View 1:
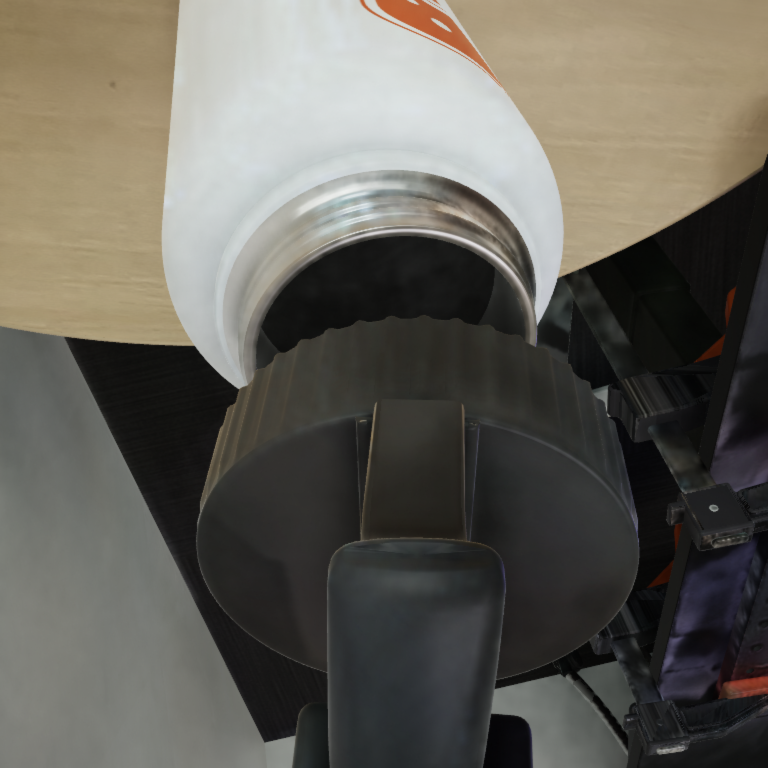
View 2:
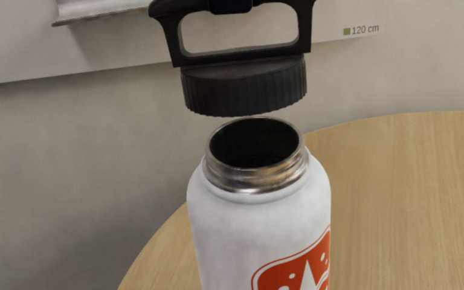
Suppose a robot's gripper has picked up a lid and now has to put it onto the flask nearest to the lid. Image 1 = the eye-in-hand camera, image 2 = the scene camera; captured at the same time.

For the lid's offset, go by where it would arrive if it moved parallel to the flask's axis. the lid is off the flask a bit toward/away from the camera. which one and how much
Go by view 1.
away, 2.1 mm
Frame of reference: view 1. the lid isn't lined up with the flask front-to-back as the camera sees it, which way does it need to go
forward, toward the camera
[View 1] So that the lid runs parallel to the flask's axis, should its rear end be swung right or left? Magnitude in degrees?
right, 11°
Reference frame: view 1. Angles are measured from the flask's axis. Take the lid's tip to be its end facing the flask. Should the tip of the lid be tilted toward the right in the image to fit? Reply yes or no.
no
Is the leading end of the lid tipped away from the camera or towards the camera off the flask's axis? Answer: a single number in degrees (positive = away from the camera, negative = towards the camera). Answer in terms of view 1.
0
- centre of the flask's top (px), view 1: [393, 358]
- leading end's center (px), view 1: [417, 473]
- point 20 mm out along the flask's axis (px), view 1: [410, 425]
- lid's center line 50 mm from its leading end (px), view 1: [409, 756]
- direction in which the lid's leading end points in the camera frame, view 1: [0.05, -0.66, 0.75]
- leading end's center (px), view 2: [245, 95]
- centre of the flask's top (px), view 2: [253, 140]
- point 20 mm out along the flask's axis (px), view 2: [251, 111]
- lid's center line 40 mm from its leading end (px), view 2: [237, 24]
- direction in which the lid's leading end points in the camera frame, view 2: [0.12, 0.92, 0.38]
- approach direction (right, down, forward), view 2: [0.09, 0.82, 0.56]
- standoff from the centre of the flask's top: 29.9 mm
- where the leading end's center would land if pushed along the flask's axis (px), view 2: [249, 140]
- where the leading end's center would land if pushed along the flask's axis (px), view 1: [390, 367]
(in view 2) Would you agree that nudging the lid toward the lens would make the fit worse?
No
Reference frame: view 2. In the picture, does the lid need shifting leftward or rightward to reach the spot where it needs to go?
It needs shifting rightward.
